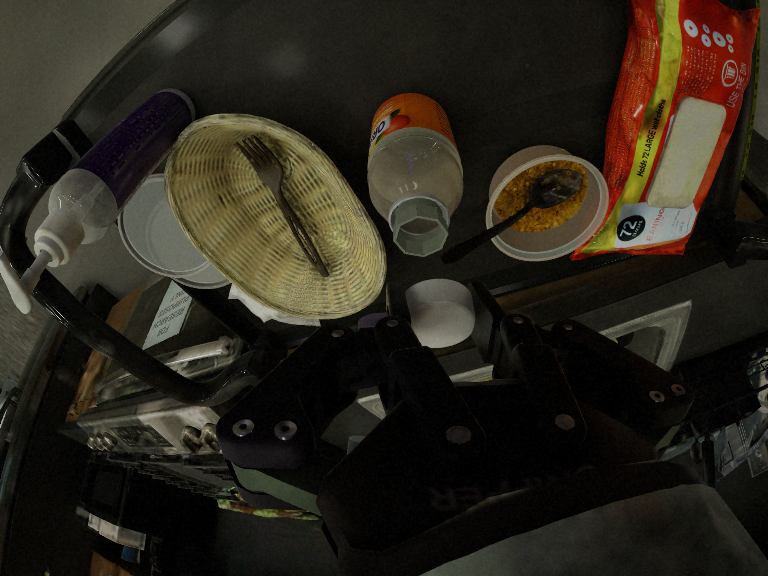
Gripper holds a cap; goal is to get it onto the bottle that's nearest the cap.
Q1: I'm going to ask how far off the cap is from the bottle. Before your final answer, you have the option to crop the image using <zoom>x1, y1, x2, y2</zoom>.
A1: <zoom>360, 190, 520, 350</zoom>
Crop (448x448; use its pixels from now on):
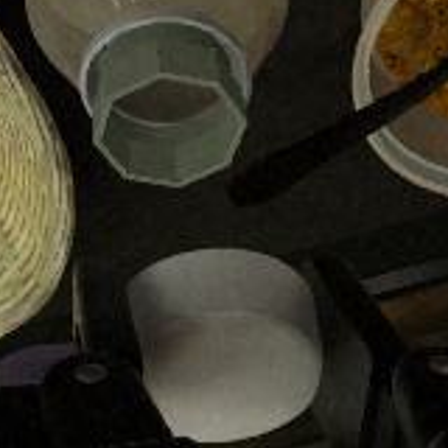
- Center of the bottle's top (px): [170, 133]
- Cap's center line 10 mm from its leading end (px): [217, 367]
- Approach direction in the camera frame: [0.00, -0.75, 0.66]
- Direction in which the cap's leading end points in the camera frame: [0.02, -0.74, 0.67]
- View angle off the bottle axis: 41.3°
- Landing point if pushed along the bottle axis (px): [194, 160]
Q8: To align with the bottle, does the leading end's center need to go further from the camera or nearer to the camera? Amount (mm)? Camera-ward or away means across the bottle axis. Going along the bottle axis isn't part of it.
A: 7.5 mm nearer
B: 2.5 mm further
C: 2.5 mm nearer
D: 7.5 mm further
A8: A
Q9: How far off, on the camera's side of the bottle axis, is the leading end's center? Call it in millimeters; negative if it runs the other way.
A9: -7.5
